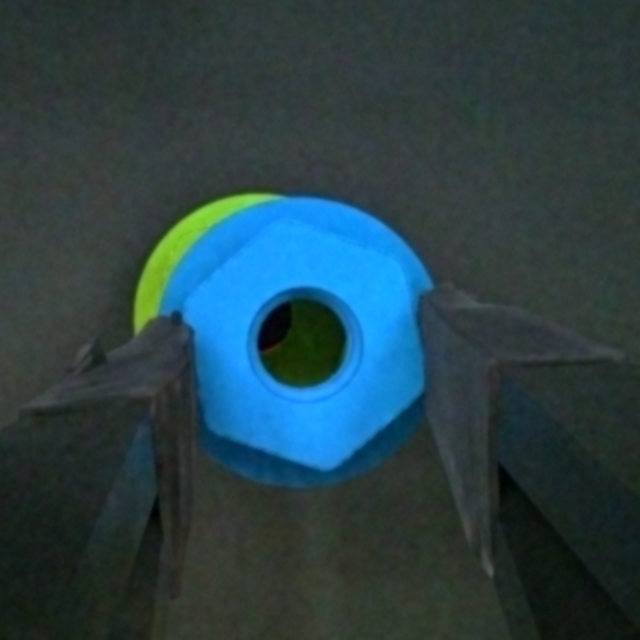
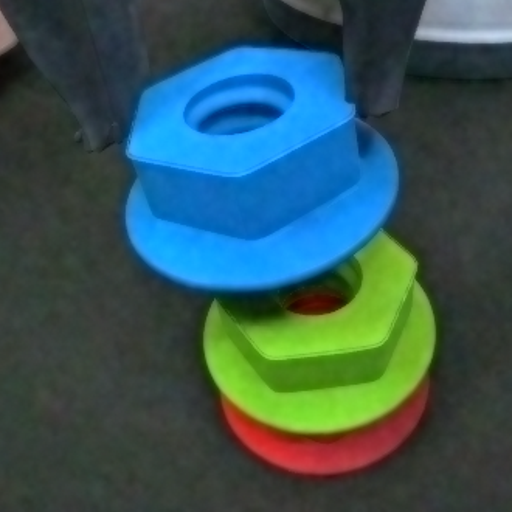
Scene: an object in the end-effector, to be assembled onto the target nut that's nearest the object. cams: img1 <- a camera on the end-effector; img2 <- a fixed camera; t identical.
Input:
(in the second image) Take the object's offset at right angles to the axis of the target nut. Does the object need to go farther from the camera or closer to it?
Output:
Closer to the camera, by 4.9 mm.

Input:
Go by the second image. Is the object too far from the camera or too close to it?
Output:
Too far from the camera, by 4.9 mm.

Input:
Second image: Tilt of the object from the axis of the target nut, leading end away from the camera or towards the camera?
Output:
towards

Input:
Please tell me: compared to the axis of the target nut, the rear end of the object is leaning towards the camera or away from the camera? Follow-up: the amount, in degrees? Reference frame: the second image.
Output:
away, 3.1 degrees
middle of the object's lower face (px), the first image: (299, 342)
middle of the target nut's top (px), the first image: (252, 315)
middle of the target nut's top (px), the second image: (314, 275)
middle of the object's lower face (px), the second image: (260, 190)
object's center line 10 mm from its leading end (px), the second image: (243, 124)
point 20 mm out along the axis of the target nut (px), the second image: (303, 157)
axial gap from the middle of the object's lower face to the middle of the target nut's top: 11.6 mm
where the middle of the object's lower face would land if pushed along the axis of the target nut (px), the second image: (270, 253)
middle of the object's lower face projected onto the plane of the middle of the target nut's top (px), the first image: (301, 343)

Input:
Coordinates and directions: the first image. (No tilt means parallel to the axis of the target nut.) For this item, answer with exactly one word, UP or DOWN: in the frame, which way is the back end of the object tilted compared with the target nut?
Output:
DOWN

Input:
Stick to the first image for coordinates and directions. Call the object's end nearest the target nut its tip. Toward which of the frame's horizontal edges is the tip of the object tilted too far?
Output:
Toward the top edge
